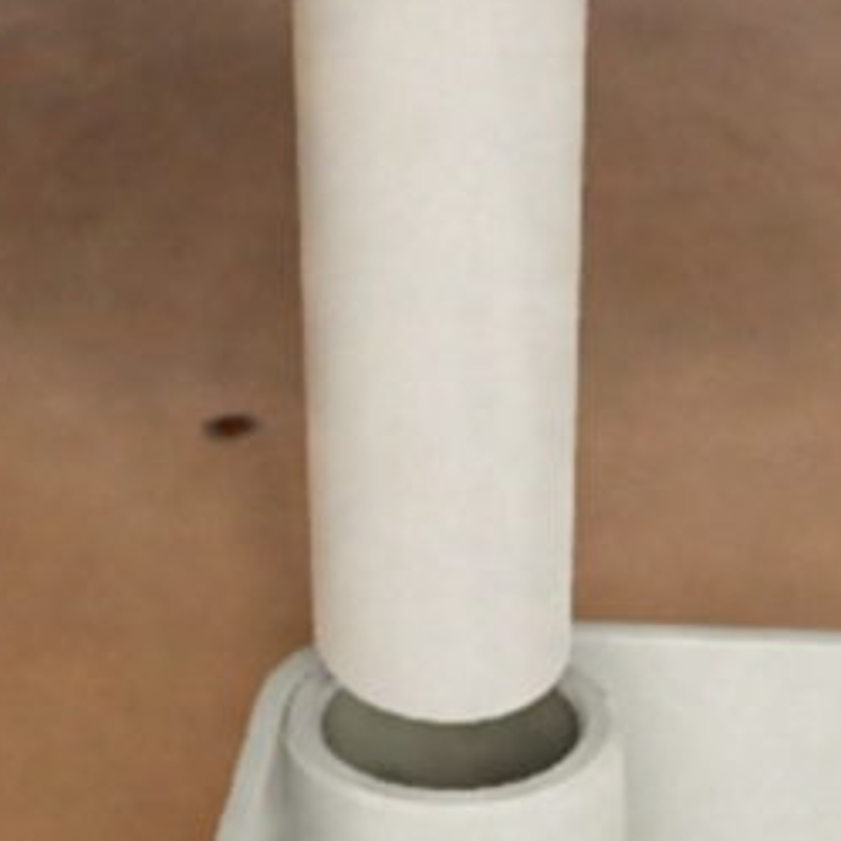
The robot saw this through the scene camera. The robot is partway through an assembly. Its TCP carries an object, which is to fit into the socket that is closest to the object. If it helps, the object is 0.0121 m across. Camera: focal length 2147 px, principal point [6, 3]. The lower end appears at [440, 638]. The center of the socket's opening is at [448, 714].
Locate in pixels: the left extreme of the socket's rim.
[319, 715]
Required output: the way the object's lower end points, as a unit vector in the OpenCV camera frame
[0.08, 0.91, 0.40]
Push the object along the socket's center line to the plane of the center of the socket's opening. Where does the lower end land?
[445, 709]
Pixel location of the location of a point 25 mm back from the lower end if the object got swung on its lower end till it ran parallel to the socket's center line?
[406, 145]
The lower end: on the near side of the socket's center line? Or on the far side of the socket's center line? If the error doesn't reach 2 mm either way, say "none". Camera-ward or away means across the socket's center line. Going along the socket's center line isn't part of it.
none
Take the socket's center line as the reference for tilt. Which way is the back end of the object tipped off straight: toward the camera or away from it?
The back end is tipped toward the camera.
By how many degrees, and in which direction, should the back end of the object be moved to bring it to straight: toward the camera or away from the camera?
11°, away from the camera
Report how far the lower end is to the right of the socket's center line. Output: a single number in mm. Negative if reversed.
-0.1
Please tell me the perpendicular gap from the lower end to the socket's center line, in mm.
0.5 mm
